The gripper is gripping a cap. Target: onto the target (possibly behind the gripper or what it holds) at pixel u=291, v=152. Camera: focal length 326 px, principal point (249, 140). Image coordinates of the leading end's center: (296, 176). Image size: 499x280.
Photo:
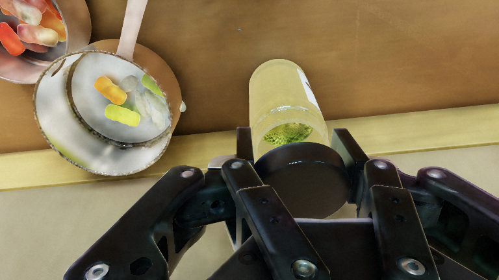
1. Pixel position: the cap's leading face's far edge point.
(302, 204)
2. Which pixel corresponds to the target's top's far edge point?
(297, 182)
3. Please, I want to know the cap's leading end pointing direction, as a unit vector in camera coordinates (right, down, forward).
[-0.06, -0.67, 0.74]
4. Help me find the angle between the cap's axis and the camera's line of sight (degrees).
50°
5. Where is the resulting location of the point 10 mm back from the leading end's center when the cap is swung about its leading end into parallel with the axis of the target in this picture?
(299, 190)
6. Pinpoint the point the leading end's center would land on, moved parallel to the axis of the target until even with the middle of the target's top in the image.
(292, 157)
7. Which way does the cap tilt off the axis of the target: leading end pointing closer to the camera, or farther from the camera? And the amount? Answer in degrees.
Closer, 11°
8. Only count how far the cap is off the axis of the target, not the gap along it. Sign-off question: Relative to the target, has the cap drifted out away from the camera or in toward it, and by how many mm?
Out away from the camera, 2.9 mm
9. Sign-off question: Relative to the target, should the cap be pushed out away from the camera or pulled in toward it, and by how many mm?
In toward the camera, 2.9 mm
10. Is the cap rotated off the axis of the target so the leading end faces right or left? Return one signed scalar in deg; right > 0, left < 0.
-1
